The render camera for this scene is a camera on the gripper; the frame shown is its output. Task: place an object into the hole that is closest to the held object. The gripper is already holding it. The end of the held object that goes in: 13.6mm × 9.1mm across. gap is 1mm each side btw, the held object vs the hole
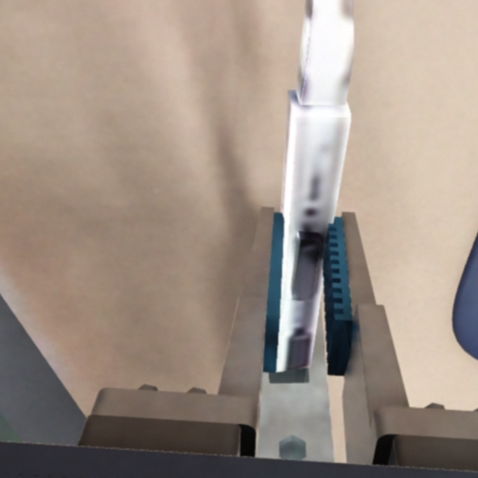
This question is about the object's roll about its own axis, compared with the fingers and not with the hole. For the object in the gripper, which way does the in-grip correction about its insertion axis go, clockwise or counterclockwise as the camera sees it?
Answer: clockwise
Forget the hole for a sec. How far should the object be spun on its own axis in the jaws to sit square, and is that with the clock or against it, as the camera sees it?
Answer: 13 degrees with the clock
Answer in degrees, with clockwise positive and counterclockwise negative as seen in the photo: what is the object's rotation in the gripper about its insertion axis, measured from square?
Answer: -13°
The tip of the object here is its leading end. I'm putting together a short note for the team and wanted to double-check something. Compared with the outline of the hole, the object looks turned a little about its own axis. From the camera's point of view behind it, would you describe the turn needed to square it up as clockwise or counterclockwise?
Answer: Clockwise
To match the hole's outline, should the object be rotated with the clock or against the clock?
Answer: with
